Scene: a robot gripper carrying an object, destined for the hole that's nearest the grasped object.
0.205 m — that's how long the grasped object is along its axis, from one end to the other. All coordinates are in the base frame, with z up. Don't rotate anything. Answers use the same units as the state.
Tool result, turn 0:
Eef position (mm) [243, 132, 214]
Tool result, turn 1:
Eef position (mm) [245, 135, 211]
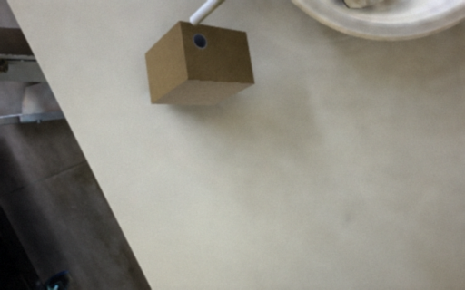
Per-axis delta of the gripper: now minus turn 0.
[2, 3, -3]
